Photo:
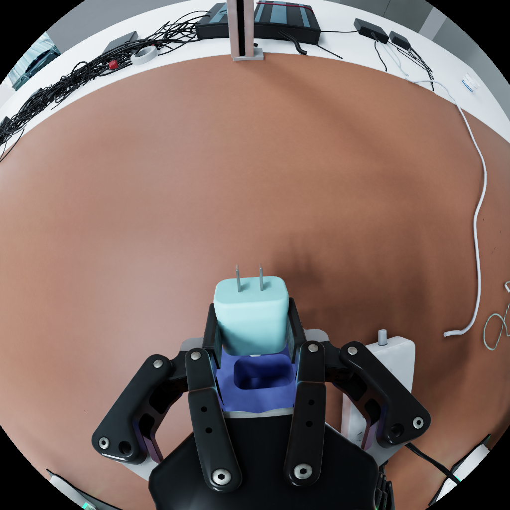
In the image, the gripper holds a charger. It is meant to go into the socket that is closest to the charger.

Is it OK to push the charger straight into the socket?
Not yet. Move the charger 0.004 m right and 0.009 m toward the camera. Then push it straight in.
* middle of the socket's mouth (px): (263, 371)
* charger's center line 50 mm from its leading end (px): (251, 302)
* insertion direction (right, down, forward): [0.07, 0.91, 0.42]
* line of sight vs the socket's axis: 34°
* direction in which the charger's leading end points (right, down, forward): [0.05, 0.91, 0.41]
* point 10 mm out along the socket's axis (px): (262, 363)
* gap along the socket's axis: 0.010 m
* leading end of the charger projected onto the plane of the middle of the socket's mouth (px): (256, 362)
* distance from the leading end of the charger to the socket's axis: 0.010 m
